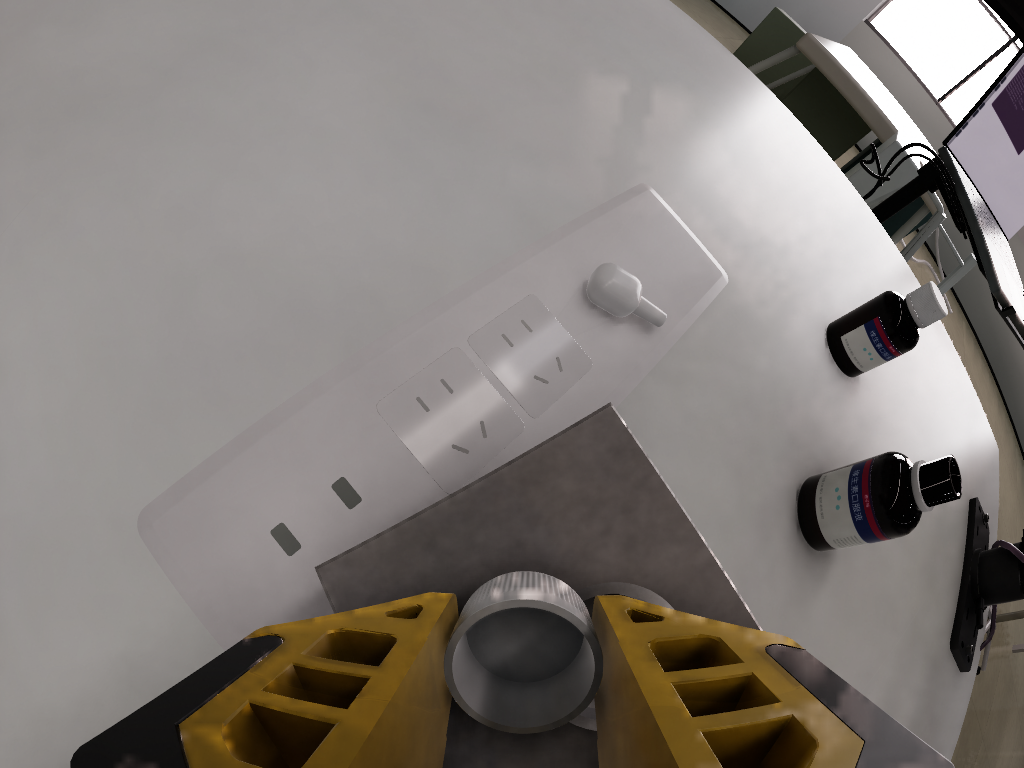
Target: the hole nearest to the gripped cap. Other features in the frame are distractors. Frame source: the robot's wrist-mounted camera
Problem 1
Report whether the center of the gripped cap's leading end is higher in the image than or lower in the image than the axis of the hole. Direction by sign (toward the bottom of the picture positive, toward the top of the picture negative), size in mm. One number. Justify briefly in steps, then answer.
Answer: Leading end at x=525, y=629, hole at x=612, y=658
Gap along the axis ≈ 6.3 mm
Pushed straight in, it lands at x=527, y=627
Its miss has a component of 33.1 px toward the top of the picture
Scale that way ≈ 4.36 px/mm
Offset = 33.1 / 4.36 = 7.6 mm
So: -7.6
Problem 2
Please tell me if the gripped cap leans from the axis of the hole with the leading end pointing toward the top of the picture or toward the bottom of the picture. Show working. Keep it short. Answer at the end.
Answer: Leading end at x=525, y=629
10 mm back along its center line: x=524, y=649
If it were straight, that would be at x=521, y=633
The difference has a component of 15.5 px toward the bottom of the picture
At about 5.08 px/mm, that's 15.5 / 5.08 = 3.1 mm
Its tail end leans asin(3.1 / 10) = 18° that way, so its leading end points toward the top of the picture
So: Up
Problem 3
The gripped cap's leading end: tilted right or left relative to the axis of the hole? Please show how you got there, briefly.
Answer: Leading end at x=525, y=629
10 mm back along its center line: x=524, y=649
If it were straight, that would be at x=521, y=633
The difference has a component of 3.0 px right
At about 5.33 px/mm, that's 3.0 / 5.33 = 0.6 mm
Its tail end leans asin(0.6 / 10) = 3° that way, so its leading end points left
So: Left
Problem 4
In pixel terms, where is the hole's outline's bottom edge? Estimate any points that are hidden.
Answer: x=612, y=720
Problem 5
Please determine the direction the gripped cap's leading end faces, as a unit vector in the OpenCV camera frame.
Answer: [0.04, 0.12, 0.99]
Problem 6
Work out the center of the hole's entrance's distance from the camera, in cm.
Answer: 11.2 cm
